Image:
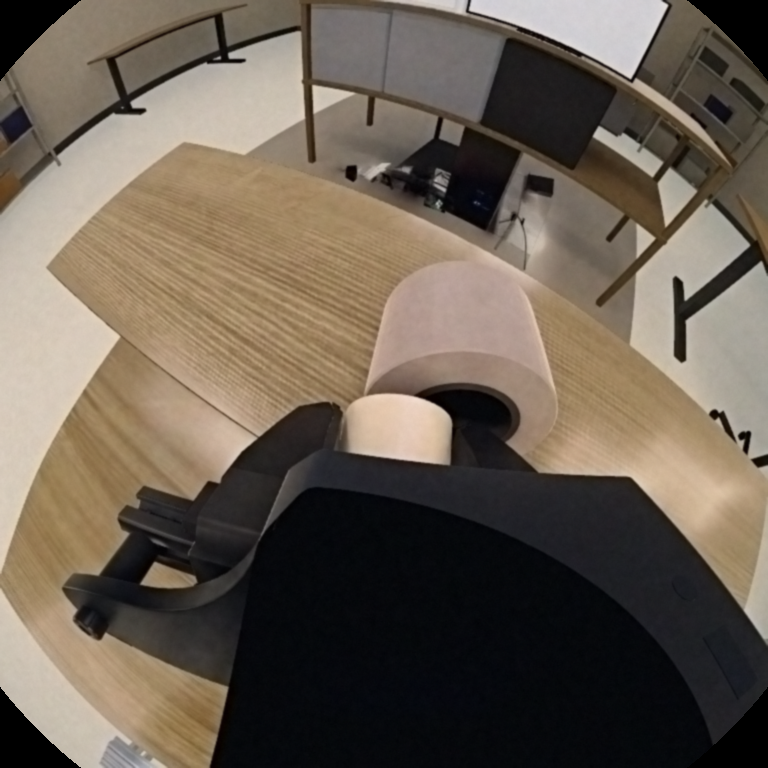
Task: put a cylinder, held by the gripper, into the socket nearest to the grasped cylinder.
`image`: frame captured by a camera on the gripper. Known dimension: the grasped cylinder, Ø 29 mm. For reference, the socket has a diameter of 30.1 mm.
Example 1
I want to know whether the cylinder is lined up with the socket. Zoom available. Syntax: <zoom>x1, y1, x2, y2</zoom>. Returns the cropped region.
<zoom>260, 190, 620, 550</zoom>
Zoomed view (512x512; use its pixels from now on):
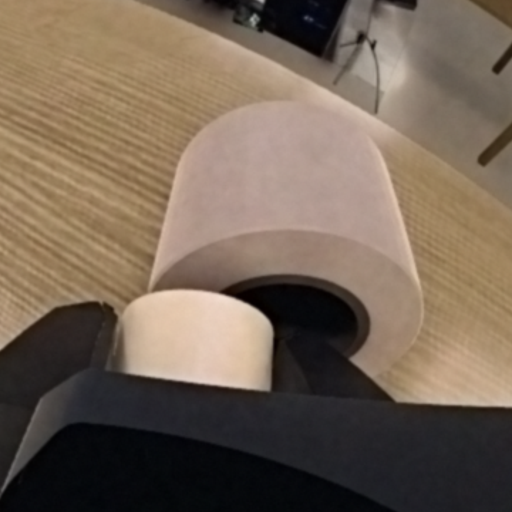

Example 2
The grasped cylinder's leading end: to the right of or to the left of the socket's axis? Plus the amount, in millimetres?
17 mm left

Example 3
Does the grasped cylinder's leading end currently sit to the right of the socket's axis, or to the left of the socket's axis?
left
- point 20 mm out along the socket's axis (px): (282, 423)

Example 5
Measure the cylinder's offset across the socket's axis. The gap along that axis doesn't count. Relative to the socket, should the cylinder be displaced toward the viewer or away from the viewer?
Away from the viewer

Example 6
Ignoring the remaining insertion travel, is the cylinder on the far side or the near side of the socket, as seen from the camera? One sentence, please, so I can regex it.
It is on the near side.
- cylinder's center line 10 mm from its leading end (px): (191, 376)
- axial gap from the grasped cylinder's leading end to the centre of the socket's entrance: 3 mm
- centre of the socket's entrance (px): (284, 332)
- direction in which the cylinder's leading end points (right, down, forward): [0.13, -0.84, 0.53]

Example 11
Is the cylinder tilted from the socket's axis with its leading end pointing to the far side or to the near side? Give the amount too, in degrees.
9° to the near side

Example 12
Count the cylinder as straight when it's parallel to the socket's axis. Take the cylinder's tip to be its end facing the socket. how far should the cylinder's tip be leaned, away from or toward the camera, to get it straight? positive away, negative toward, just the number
+9°
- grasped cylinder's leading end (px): (197, 327)
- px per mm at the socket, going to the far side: 2.9
